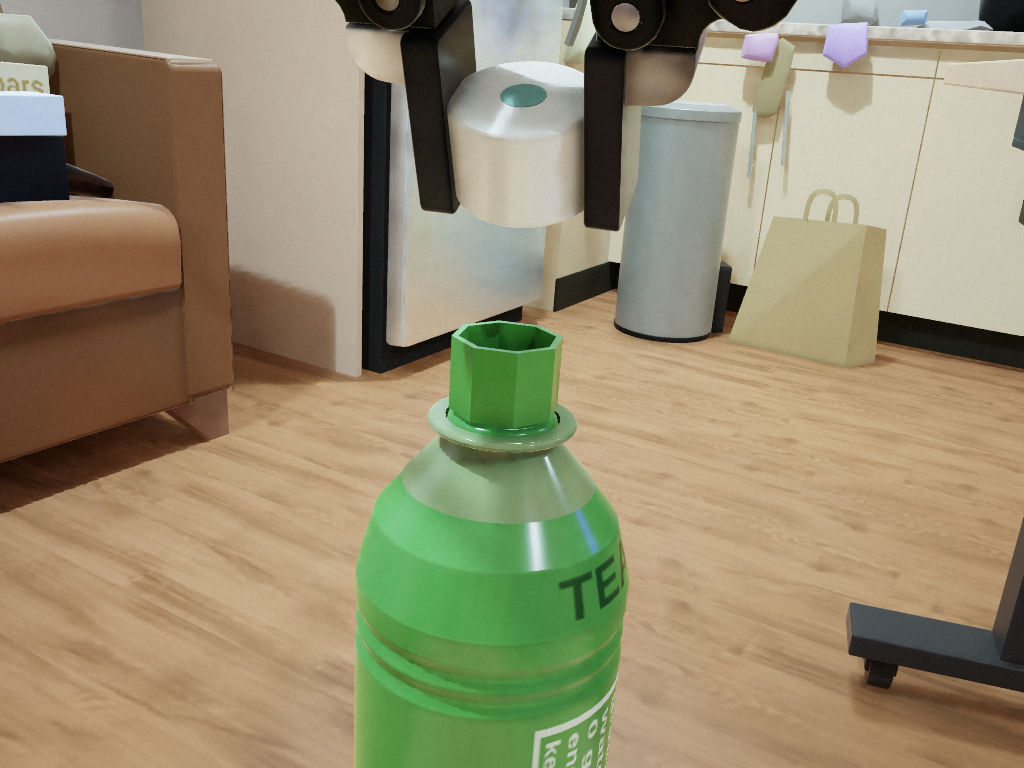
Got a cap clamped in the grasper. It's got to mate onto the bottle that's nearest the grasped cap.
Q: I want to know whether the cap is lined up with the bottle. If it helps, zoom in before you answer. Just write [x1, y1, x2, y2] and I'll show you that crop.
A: [350, 40, 740, 430]
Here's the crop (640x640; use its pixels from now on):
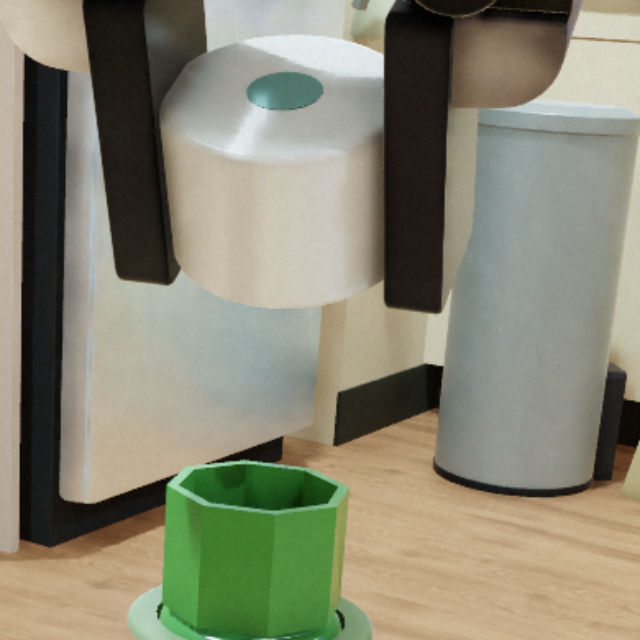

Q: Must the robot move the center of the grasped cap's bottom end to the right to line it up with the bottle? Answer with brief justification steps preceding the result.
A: Leading end at (291,241), bottle at (259,485)
Gap along the axis ≈ 32.4 mm
Pushed straight on, it lands at (274,487)
Its miss has a component of 15.4 px to the right
Scale that way ≈ 7.48 px/mm
Offset = 15.4 / 7.48 = 2.1 mm
Answer: no

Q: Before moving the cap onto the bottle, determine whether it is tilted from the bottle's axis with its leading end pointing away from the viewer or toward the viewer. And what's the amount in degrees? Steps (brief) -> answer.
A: If it were straight, the cap would be seen about 83° from end-on
It's seen about 57° from end-on
Its tail end leans 83 - 57 = 26° toward the viewer, so its leading end points away from the viewer
Answer: 26° away

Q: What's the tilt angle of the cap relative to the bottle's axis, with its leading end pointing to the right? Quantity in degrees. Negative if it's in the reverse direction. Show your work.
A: Leading end at (291,241)
20 mm back along its center line: (284,96)
If it were straight, that would be at (302,76)
The difference has a component of 16.4 px to the left
At about 8.35 px/mm, that's 16.4 / 8.35 = 2.0 mm
Its tail end leans asin(2.0 / 20) = 6° that way, so its leading end points to the right
Answer: 6

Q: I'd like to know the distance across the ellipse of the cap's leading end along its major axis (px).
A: 236

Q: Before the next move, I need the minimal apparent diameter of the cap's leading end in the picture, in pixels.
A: 131

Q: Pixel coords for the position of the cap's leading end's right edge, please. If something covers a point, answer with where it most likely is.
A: (410,239)

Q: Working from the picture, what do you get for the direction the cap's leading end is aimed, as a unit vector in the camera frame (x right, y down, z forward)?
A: [0.05, 0.71, 0.71]
